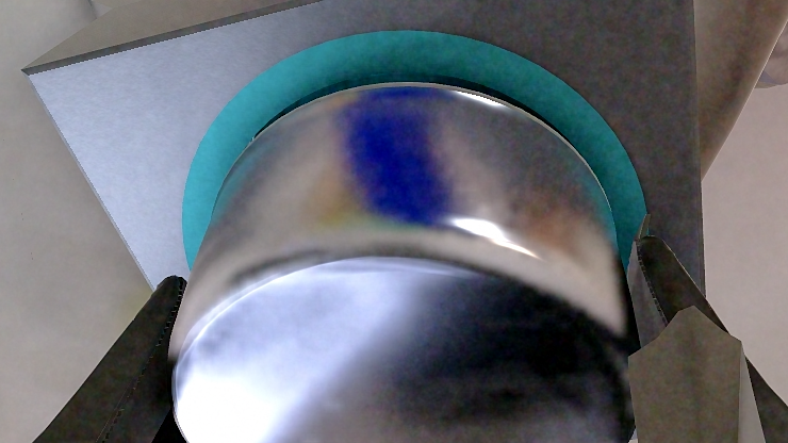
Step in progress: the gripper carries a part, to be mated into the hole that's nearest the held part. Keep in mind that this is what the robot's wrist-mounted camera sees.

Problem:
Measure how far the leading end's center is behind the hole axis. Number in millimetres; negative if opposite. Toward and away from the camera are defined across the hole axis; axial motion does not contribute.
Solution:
-4.0

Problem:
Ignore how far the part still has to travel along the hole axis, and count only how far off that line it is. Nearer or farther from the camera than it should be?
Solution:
nearer

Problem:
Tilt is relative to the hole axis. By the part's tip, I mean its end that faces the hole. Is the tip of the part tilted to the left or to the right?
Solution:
The tip is tilted to the left.

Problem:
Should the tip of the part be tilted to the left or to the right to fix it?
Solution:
The tip should be tilted to the right.

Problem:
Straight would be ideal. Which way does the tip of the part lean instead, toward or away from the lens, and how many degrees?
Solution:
Toward the lens, 5°

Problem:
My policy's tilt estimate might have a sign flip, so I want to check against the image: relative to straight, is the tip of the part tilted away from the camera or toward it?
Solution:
The tip is tilted toward the camera.
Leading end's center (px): x=415, y=263
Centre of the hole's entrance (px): x=415, y=266
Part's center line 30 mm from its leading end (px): x=409, y=391
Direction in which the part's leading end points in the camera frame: [-0.01, -0.68, 0.74]
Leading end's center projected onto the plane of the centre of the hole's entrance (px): x=417, y=248
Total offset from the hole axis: 4.0 mm
